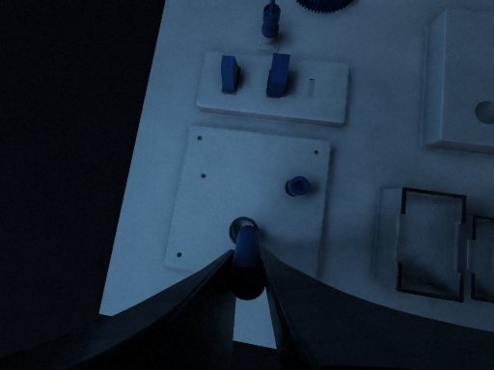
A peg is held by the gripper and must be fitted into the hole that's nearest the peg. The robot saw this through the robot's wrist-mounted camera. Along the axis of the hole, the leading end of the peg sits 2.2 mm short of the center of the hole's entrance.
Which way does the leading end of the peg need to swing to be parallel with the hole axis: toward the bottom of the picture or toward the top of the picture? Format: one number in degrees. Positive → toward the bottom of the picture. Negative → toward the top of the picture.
12
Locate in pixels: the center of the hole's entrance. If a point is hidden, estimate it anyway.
(243, 232)
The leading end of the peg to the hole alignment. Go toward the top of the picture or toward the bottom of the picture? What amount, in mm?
2.1 mm up
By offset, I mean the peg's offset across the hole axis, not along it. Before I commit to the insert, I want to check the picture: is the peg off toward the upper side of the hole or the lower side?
It's off toward the lower side in the picture.
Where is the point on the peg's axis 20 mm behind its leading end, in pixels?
(248, 249)
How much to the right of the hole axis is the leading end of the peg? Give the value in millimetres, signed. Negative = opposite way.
3.5
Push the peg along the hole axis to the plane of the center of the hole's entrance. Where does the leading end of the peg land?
(248, 235)
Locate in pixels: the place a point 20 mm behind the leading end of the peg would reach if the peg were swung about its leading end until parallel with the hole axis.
(247, 242)
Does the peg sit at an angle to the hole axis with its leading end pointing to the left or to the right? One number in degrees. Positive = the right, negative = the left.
-1
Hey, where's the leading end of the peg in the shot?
(248, 235)
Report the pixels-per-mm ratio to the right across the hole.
1.4
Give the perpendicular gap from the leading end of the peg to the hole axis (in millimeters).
4.1
